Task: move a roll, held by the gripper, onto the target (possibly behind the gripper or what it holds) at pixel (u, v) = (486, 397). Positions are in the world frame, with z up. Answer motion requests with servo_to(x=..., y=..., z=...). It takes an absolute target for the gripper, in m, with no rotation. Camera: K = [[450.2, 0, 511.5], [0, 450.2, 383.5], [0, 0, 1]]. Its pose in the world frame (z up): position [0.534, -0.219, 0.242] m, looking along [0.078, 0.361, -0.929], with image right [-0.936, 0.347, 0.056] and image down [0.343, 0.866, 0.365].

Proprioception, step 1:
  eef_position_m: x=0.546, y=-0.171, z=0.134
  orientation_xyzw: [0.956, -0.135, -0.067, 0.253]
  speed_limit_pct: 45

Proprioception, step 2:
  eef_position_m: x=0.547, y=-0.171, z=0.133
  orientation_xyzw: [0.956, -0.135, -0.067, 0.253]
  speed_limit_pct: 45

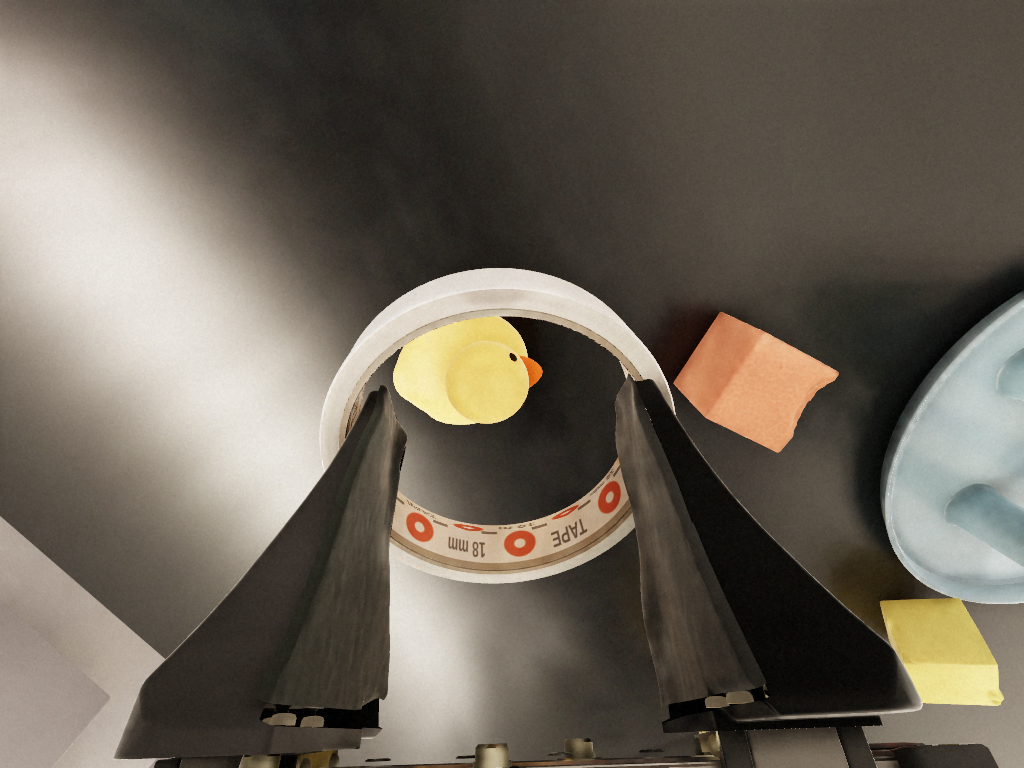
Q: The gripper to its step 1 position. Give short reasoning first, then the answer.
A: Now at x=0.547, y=-0.171, z=0.133
Move by x=-0.001, y=0.000, z=0.001
x: 0.547 - 0.001 = 0.546
y: -0.171 + 0.000 = -0.171
z: 0.133 + 0.001 = 0.134
Final answer: servo_to(x=0.546, y=-0.171, z=0.134)

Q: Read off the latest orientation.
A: [0.956, -0.135, -0.067, 0.253]
